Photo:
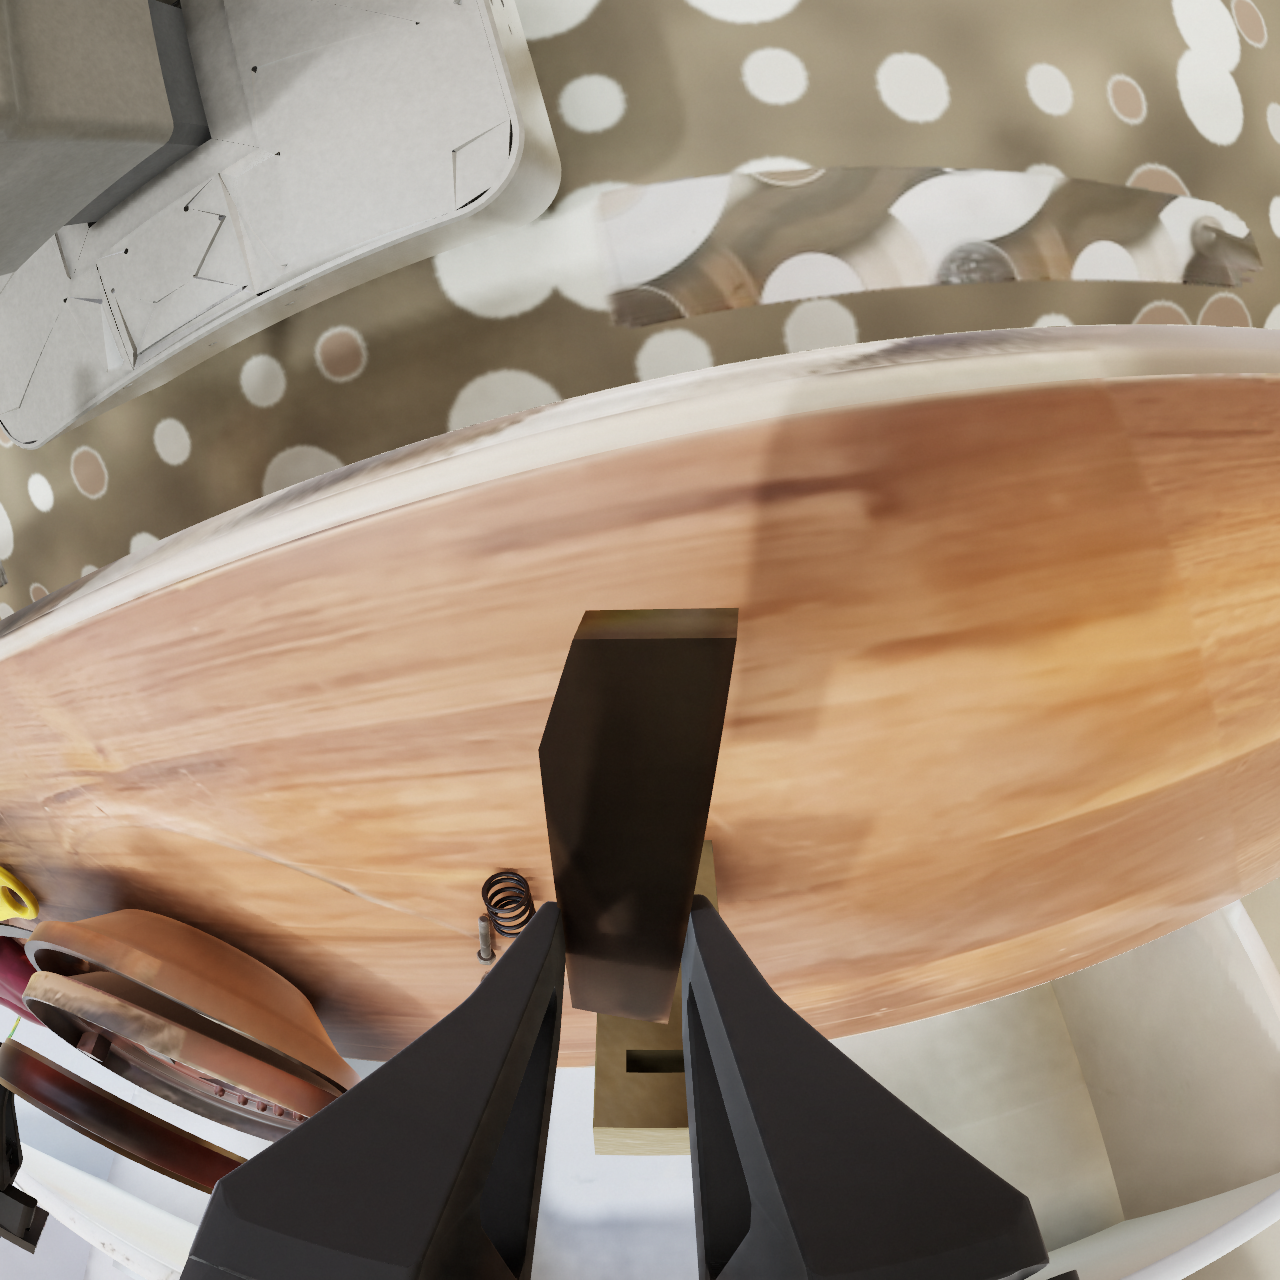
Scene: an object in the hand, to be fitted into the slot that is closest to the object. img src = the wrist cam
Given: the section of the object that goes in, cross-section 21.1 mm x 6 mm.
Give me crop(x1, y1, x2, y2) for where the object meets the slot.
crop(410, 750, 810, 1150)
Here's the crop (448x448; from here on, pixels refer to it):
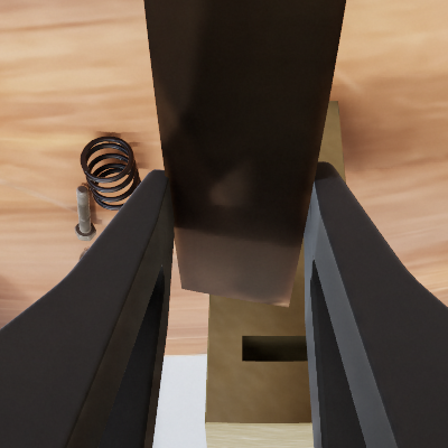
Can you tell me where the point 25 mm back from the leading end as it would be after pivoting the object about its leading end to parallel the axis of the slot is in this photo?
(241, 229)
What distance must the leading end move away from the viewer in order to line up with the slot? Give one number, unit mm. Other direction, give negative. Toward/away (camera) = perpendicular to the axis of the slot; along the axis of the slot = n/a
-0.2
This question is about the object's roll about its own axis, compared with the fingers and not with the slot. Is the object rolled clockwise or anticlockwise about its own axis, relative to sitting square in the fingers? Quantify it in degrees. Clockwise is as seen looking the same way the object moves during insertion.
clockwise, 8°
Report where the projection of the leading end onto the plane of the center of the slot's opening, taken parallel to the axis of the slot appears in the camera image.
(234, 339)
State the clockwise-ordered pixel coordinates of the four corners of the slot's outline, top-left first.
(242, 335), (335, 335), (336, 360), (242, 361)
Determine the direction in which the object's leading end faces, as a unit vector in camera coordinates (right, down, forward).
[-0.04, 0.83, 0.56]
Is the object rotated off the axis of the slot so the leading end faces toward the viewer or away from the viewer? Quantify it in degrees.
toward, 1°
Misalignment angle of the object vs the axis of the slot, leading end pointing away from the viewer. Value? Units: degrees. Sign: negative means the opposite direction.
-1
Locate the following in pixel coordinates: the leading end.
(237, 285)
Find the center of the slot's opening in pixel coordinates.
(289, 348)
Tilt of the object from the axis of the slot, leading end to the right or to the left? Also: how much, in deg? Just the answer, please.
right, 1°
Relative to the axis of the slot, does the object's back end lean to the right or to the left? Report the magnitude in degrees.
left, 1°
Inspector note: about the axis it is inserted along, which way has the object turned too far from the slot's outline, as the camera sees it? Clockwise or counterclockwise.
clockwise
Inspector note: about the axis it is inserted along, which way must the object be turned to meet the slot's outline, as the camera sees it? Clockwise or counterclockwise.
counterclockwise
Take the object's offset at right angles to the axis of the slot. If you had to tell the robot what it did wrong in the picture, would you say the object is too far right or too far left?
I'd say it's too far left.
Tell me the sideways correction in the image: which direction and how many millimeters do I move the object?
Right, 12.9 mm
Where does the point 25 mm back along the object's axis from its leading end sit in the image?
(239, 228)
